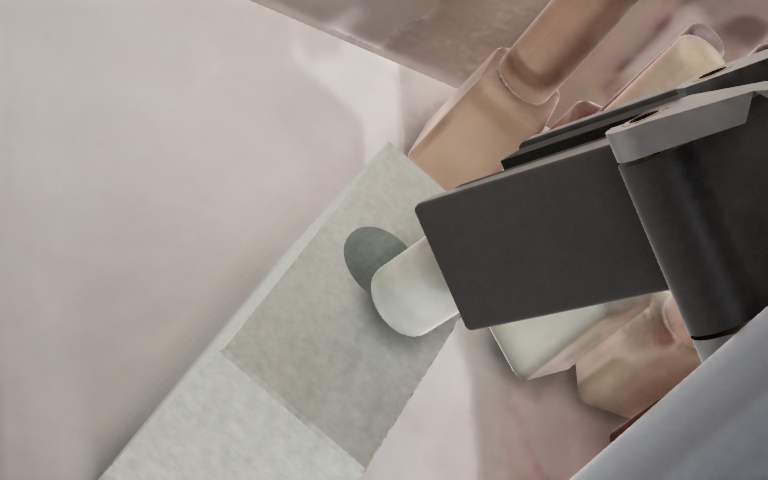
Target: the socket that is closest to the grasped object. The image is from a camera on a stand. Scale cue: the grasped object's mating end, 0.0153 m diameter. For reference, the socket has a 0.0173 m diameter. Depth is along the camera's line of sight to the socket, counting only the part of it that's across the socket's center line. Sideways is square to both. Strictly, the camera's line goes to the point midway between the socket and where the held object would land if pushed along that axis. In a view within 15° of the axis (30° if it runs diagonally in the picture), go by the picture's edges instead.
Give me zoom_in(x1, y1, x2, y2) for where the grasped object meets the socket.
zoom_in(240, 150, 550, 460)
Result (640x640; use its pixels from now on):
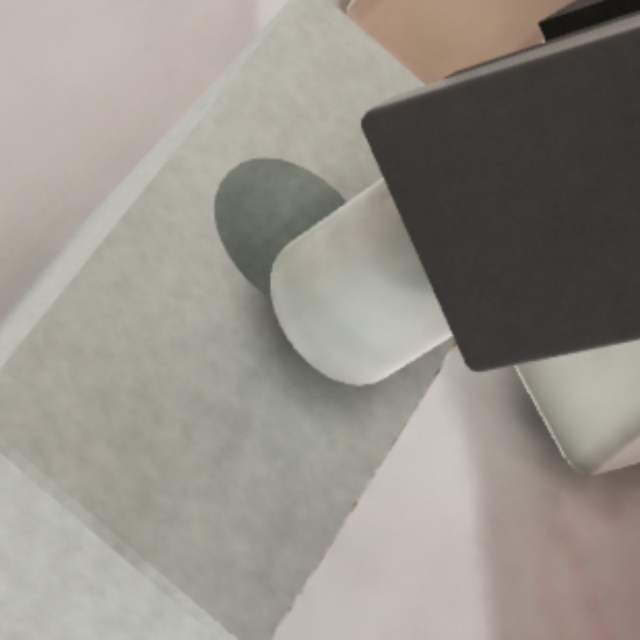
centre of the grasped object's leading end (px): [326, 316]
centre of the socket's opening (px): [294, 235]
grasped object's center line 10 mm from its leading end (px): [394, 272]
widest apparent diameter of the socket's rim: 184 px
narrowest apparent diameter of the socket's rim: 126 px
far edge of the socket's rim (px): [339, 193]
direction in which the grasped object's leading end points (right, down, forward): [-0.59, 0.43, 0.68]
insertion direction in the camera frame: [-0.53, 0.53, 0.67]
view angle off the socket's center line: 48°
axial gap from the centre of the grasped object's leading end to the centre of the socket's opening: 1.0 mm
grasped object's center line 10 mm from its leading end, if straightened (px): [386, 260]

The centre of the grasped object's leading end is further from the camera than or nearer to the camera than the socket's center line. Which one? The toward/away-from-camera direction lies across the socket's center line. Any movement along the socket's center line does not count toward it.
nearer

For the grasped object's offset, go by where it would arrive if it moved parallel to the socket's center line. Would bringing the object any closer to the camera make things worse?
Yes

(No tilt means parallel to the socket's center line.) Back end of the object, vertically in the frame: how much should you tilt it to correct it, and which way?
7°, up

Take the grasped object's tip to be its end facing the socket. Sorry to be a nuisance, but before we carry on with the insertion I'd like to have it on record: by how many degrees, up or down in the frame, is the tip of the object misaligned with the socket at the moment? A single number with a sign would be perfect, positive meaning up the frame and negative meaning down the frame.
+7°
